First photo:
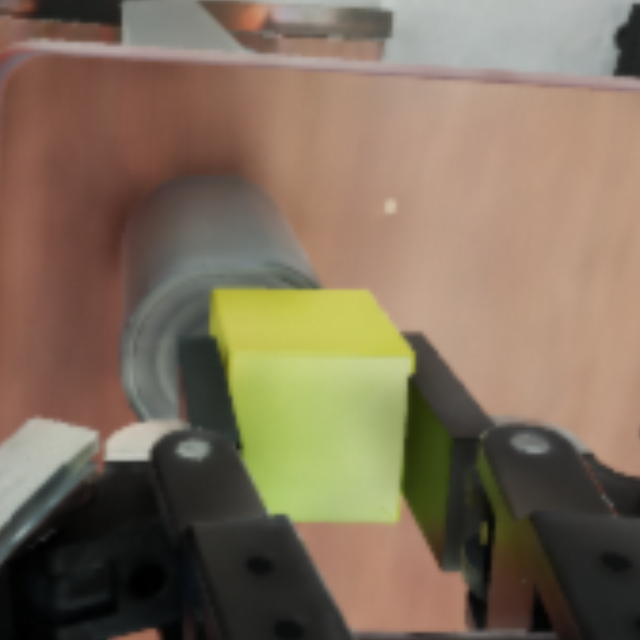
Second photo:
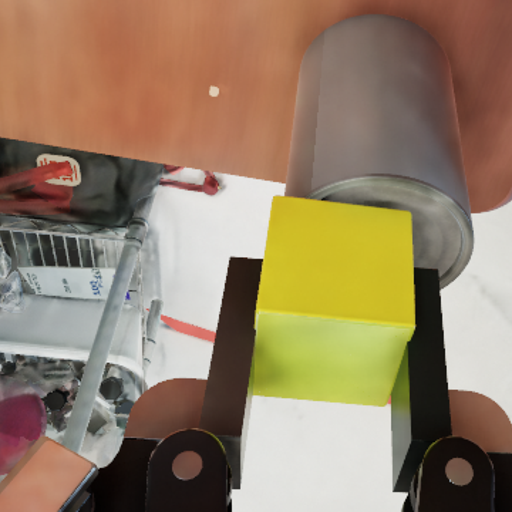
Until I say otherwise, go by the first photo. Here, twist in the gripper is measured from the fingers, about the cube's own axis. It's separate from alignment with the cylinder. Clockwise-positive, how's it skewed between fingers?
+2°
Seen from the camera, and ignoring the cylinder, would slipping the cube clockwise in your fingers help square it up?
No
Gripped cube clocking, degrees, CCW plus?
-2°
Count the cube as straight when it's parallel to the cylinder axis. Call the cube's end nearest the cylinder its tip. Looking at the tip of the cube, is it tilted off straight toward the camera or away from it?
Away
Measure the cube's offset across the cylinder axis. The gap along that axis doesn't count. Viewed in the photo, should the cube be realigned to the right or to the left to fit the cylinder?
Left
